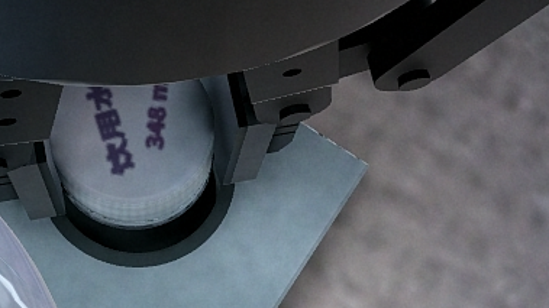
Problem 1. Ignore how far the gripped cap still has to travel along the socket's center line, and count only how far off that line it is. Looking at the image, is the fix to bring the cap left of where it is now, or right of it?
The fix is to bring it right.

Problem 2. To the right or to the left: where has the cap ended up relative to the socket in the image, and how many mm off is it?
To the left, 1 mm

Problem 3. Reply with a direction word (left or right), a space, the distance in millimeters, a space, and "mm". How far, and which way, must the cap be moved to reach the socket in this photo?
right 1 mm

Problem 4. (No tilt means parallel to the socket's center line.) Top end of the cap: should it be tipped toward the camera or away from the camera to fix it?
away

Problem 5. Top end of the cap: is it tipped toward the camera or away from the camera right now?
toward

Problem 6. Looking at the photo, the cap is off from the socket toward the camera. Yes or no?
No

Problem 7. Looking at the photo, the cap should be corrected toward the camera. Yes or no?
Yes

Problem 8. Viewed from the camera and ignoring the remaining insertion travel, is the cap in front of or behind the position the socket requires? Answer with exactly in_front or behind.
behind
